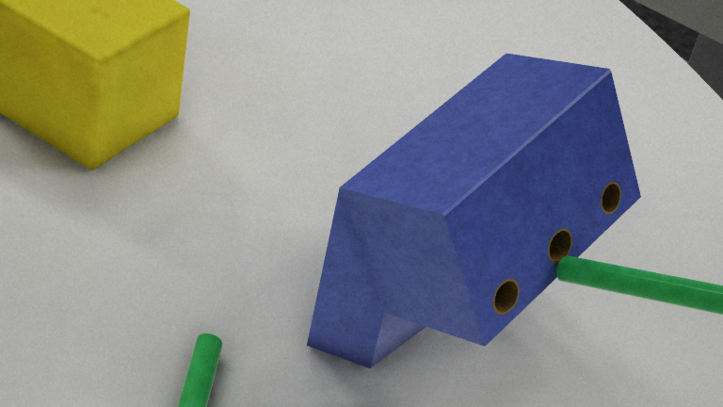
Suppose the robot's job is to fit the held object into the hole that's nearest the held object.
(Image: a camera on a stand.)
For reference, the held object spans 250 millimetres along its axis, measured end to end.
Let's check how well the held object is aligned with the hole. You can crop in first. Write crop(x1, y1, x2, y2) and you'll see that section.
crop(540, 190, 670, 320)
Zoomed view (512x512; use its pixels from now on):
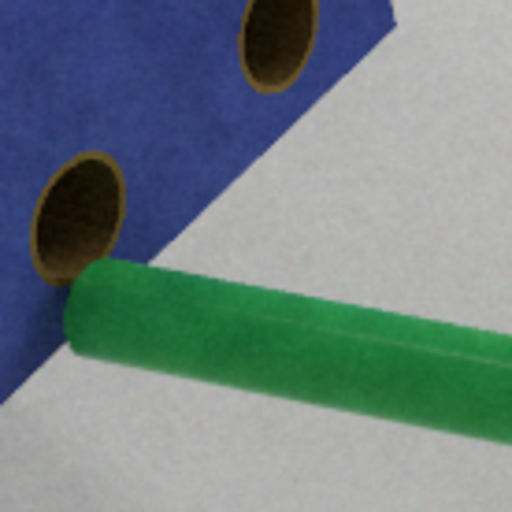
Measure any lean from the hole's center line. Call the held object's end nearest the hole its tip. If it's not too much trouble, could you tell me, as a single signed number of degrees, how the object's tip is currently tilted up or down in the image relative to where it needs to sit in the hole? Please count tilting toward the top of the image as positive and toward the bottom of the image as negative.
-3°
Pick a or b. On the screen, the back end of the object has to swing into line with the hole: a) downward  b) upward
a
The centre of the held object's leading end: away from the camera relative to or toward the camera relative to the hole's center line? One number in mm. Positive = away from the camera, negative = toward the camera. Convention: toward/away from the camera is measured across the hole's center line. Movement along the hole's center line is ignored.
2.2
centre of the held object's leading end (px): (98, 308)
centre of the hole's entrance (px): (78, 219)
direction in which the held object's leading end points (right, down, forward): [-0.69, -0.14, 0.71]
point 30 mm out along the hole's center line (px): (393, 301)
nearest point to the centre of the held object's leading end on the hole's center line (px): (103, 225)
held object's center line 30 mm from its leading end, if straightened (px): (415, 395)
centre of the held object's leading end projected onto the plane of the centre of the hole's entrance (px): (73, 301)
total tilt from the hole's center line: 3°
